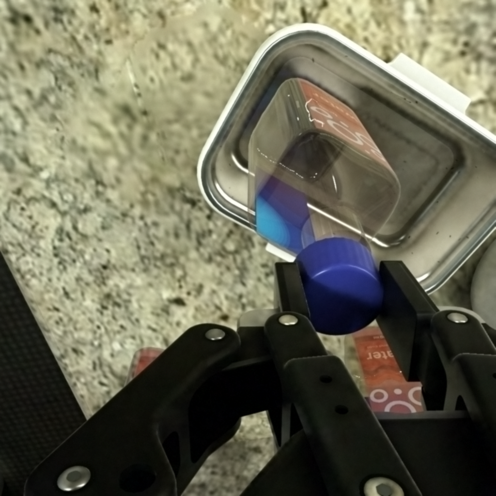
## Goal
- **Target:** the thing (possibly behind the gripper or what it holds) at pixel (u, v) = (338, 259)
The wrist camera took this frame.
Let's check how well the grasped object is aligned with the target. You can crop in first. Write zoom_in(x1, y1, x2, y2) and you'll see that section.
zoom_in(240, 190, 390, 340)
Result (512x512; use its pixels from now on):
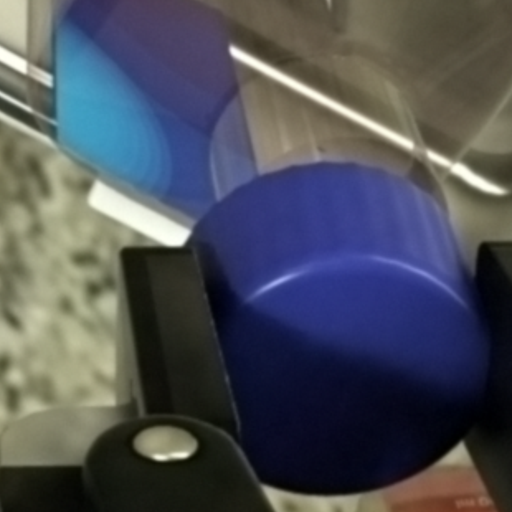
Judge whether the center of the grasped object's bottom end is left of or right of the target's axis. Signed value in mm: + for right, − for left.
-4
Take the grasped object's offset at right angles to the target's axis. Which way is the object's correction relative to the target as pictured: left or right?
Right
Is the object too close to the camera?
Yes.
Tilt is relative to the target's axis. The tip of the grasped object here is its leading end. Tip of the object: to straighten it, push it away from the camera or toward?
Away
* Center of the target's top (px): (338, 236)
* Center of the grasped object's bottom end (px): (317, 288)
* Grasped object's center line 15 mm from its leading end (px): (340, 375)
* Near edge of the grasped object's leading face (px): (283, 167)
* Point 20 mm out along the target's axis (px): (366, 334)
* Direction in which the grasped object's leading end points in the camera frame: [-0.01, -0.52, 0.85]
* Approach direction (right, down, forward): [0.01, -0.50, 0.87]
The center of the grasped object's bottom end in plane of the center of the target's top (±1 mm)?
No
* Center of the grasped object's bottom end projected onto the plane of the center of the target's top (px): (296, 205)
